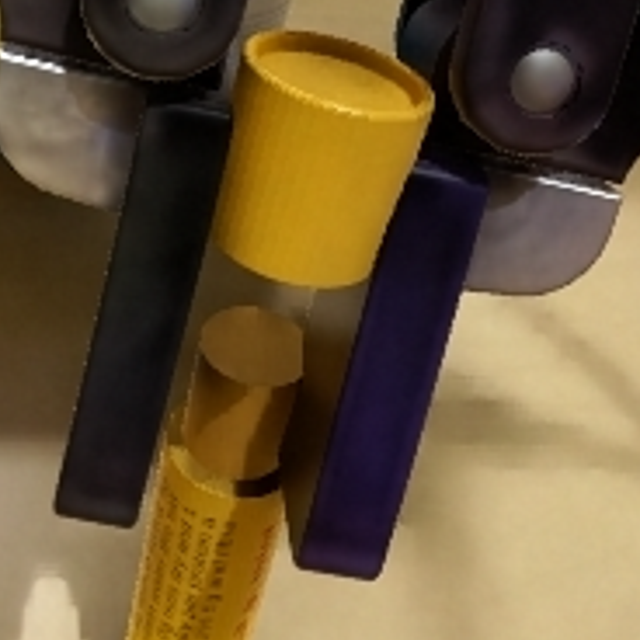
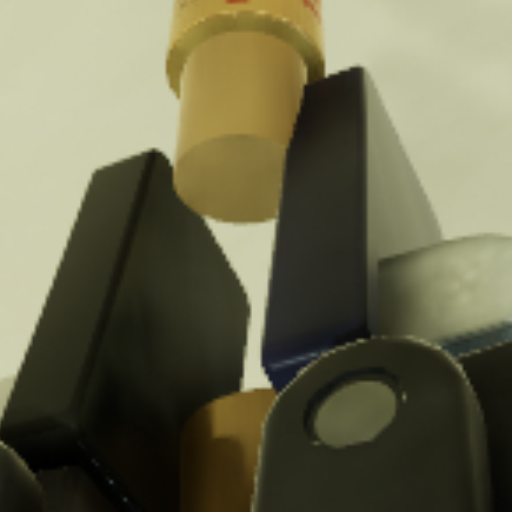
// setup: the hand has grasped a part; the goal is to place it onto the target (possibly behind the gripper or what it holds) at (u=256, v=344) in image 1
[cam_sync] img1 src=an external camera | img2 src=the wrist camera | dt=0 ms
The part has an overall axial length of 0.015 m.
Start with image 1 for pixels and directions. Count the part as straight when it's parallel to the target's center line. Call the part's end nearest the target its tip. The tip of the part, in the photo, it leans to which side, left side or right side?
left

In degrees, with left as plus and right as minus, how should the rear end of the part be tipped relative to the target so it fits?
+3°

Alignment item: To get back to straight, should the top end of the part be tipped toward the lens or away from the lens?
The top end should be tipped 3° toward the lens.

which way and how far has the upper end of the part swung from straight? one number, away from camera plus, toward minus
+3°

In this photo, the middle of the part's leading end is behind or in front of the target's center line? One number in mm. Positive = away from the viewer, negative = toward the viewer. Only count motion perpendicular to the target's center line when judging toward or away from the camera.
-8
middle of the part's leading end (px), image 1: (289, 233)
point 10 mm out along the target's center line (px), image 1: (275, 265)
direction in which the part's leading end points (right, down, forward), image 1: [-0.24, 0.89, 0.40]
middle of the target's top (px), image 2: (241, 181)
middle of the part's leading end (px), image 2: (277, 436)
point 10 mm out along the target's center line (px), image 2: (239, 278)
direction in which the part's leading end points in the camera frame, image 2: [-0.07, -0.68, 0.73]
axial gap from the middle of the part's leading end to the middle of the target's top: 20 mm
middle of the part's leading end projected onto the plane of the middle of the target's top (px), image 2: (276, 239)
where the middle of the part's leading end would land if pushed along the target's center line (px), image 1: (247, 406)

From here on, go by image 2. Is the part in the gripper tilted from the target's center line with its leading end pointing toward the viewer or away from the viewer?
away

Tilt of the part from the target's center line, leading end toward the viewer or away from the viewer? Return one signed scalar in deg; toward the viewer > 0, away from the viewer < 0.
-4

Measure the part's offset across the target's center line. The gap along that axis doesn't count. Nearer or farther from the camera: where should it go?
nearer
